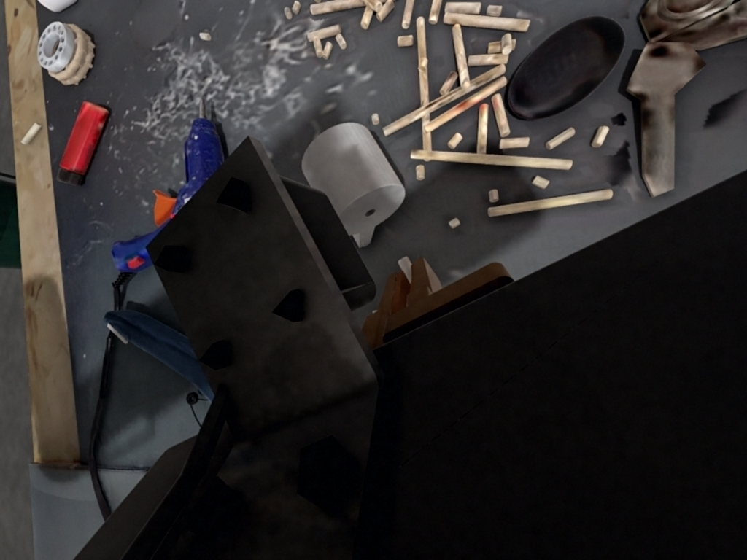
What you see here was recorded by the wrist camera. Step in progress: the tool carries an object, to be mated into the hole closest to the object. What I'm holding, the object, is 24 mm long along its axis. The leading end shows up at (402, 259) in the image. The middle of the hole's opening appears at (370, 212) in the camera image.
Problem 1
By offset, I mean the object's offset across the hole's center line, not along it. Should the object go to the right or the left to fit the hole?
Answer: It should go to the left.
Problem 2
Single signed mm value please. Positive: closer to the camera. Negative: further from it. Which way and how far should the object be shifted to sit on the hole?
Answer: -6.1
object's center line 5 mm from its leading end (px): (407, 269)
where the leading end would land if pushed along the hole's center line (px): (371, 205)
